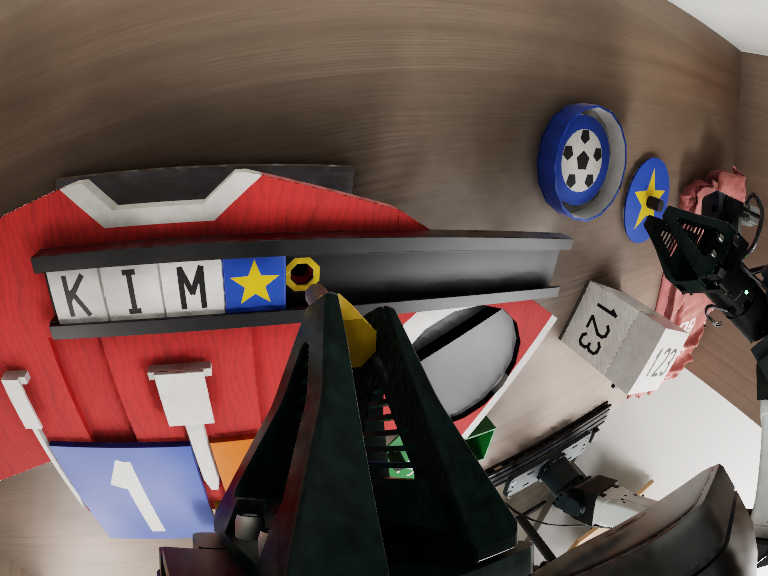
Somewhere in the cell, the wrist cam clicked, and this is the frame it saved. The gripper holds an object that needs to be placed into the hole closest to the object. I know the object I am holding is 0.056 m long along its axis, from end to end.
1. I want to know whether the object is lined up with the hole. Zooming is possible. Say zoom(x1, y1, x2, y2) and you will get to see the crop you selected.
zoom(270, 220, 370, 320)
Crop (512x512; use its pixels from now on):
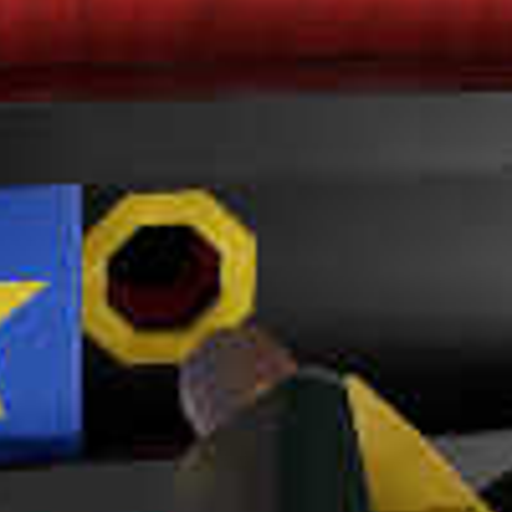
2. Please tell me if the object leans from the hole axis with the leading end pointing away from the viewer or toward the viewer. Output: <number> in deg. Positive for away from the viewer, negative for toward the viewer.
9.8
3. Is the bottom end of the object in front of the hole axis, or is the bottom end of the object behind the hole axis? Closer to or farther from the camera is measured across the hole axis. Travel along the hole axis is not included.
In front
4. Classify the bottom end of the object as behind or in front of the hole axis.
In front
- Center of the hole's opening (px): [164, 279]
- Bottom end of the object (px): [228, 369]
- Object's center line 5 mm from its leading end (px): [239, 386]
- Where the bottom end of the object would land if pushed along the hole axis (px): [170, 243]
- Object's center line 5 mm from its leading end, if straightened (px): [240, 396]
